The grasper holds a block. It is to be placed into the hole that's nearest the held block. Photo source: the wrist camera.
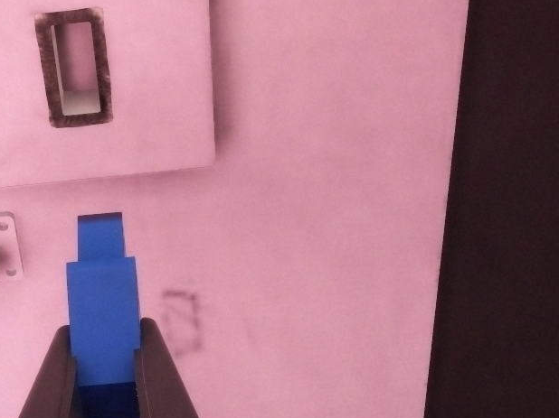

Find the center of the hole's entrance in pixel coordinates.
[76, 70]
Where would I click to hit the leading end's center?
[105, 258]
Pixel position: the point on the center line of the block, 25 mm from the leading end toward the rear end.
[110, 397]
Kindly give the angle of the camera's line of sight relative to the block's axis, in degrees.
46 degrees
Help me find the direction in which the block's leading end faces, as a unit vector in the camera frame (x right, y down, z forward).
[-0.06, -0.63, 0.78]
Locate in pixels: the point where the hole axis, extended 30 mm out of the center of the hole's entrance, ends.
[78, 159]
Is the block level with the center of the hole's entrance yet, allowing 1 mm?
No
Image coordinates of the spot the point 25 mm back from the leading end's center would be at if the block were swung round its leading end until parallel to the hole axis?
[111, 380]
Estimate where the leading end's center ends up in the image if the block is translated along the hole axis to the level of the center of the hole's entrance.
[97, 111]
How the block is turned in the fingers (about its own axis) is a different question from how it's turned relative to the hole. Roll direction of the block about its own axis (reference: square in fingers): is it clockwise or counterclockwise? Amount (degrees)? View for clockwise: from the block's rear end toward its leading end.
Clockwise, 1 degree
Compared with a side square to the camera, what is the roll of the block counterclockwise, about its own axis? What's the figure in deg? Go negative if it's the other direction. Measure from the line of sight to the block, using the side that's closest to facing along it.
+3
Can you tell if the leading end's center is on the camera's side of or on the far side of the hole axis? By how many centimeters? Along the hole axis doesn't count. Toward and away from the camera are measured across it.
Far side, 0.87 cm
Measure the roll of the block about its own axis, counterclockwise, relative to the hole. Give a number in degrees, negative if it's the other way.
0
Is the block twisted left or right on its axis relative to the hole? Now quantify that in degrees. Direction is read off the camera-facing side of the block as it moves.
0 degrees
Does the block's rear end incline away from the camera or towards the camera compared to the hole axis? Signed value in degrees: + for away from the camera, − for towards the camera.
+7
